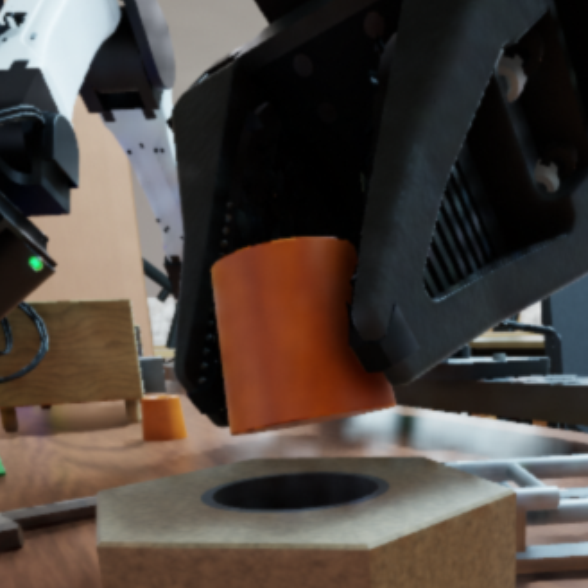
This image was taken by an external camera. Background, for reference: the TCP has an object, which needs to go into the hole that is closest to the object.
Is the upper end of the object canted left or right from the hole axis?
left
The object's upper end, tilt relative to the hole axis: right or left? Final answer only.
left
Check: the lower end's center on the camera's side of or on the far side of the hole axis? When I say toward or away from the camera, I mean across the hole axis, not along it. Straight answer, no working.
camera's side
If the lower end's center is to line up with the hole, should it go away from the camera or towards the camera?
away
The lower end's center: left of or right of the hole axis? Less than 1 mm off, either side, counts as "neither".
right
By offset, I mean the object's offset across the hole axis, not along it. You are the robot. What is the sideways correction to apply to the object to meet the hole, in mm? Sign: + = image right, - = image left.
-4.2 mm
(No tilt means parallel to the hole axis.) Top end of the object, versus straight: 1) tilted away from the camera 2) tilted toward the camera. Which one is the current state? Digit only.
1
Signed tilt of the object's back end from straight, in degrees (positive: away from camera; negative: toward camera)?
+8.9°
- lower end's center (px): [314, 420]
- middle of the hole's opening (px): [296, 489]
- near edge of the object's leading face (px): [313, 417]
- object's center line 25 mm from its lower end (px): [286, 277]
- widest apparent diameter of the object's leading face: 168 px
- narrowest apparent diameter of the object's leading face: 6 px
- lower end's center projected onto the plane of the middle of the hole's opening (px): [319, 492]
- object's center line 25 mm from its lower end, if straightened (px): [304, 272]
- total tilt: 11.3°
